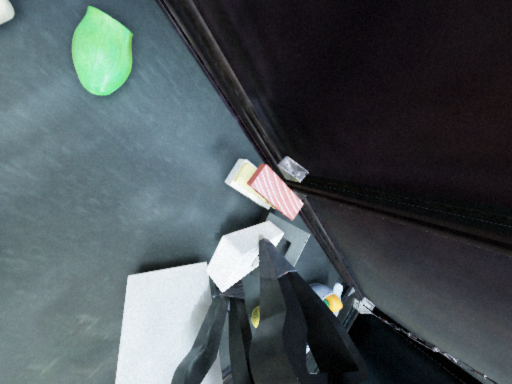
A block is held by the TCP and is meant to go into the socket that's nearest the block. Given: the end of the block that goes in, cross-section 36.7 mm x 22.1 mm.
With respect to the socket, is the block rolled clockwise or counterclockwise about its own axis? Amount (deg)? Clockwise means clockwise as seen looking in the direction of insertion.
Clockwise, 8°
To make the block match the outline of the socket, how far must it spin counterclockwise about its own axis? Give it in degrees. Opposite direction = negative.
8
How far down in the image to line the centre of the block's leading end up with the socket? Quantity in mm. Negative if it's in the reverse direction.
14
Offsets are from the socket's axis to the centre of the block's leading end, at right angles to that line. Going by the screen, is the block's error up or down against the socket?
The error is up on the screen.
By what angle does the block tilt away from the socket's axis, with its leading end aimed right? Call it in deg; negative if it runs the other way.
15
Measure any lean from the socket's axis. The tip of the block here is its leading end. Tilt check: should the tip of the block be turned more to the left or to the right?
left
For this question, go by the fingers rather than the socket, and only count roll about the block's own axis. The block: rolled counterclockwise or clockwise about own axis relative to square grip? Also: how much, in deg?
Counterclockwise, 19°
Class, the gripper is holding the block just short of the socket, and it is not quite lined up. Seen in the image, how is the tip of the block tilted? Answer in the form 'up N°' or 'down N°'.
up 13°
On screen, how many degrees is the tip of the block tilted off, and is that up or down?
13°, up
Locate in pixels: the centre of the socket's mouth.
(274, 252)
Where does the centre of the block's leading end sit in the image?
(268, 239)
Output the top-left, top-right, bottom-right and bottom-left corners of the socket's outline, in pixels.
(273, 231), (291, 242), (275, 274), (257, 261)
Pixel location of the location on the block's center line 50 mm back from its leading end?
(240, 254)
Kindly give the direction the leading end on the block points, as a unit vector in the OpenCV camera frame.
[0.54, -0.01, 0.84]
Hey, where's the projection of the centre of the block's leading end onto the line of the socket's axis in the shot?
(272, 253)
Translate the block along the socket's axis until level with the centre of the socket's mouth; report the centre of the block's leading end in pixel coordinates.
(271, 239)
